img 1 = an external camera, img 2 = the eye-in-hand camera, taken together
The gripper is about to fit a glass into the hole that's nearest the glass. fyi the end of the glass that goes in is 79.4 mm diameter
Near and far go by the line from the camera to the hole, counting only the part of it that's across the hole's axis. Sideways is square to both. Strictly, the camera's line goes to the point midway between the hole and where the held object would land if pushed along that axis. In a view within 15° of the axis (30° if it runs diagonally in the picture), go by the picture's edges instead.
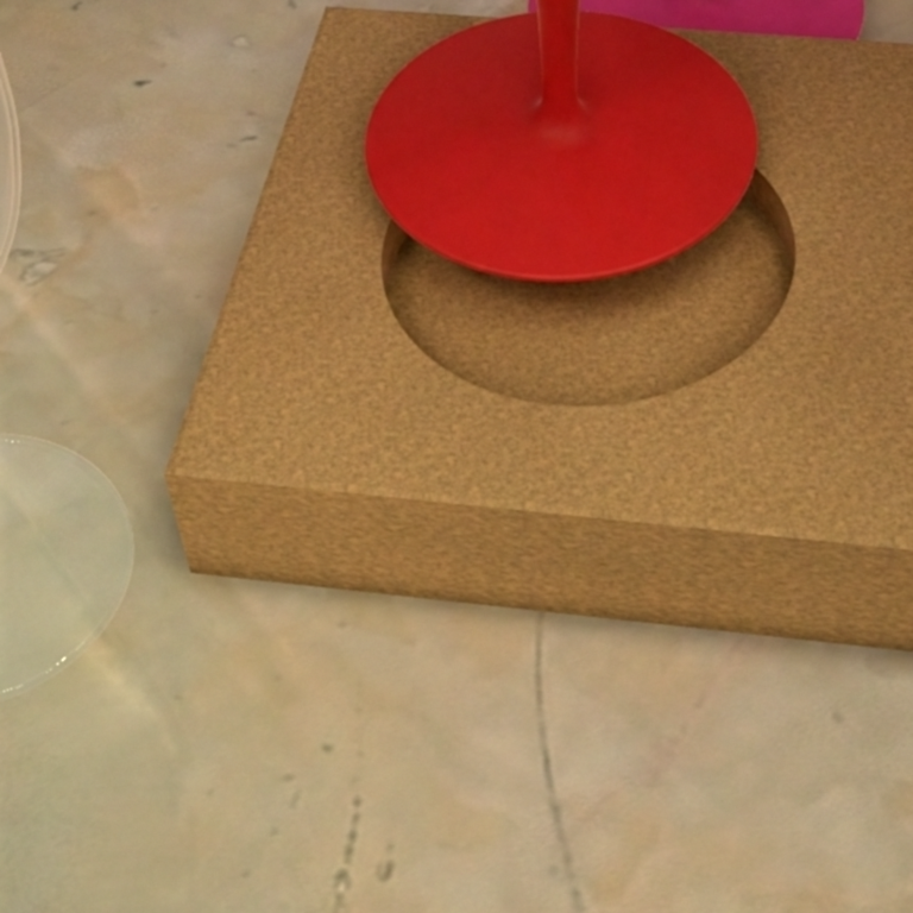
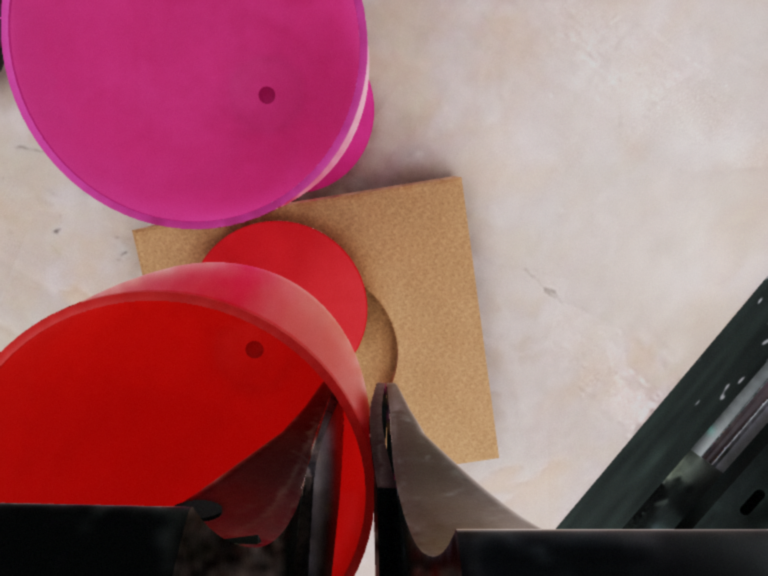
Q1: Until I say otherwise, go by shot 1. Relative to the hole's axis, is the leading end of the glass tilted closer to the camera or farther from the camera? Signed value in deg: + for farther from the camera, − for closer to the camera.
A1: 1

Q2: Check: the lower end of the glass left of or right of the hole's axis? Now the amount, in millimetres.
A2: left, 4.3 mm

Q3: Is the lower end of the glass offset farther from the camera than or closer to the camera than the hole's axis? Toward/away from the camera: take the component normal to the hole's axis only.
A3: farther

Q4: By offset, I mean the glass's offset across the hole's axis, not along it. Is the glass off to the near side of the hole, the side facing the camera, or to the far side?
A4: far
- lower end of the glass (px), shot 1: (560, 142)
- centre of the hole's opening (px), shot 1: (586, 250)
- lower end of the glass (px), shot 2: (279, 308)
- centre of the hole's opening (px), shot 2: (310, 354)
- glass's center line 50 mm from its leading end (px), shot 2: (260, 338)
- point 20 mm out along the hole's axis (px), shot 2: (304, 367)
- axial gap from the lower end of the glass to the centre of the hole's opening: 5.3 mm
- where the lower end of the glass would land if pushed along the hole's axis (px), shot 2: (281, 306)
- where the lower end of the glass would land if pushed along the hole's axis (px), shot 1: (561, 162)
